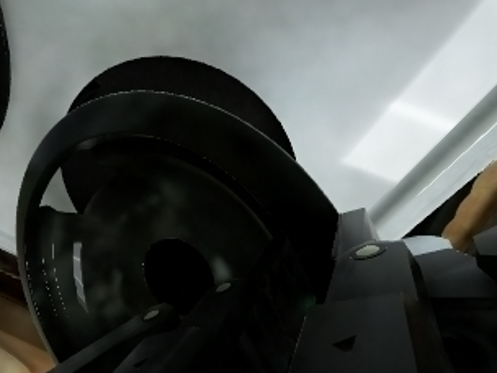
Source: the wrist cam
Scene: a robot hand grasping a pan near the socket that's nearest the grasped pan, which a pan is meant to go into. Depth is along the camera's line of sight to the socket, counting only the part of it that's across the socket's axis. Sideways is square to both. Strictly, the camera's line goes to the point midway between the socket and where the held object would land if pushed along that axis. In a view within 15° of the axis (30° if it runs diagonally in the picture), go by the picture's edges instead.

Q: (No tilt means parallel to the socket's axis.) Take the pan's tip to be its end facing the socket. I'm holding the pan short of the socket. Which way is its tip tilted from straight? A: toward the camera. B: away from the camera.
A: B
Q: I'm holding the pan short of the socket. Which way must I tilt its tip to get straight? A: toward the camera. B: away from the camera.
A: A
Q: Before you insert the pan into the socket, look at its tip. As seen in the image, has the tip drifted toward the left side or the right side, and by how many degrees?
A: The right side, 21 degrees
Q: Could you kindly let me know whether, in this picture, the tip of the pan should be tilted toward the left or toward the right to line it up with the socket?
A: The tip should be tilted toward the left.
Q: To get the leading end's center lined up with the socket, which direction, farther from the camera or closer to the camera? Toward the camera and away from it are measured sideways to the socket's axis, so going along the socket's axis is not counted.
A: closer
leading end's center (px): [178, 276]
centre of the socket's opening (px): [169, 190]
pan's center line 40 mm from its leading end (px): [133, 313]
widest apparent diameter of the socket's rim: 247 px
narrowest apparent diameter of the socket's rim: 208 px
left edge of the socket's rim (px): [60, 137]
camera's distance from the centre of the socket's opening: 22.0 cm
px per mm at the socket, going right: 1.4
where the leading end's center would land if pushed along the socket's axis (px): [202, 214]
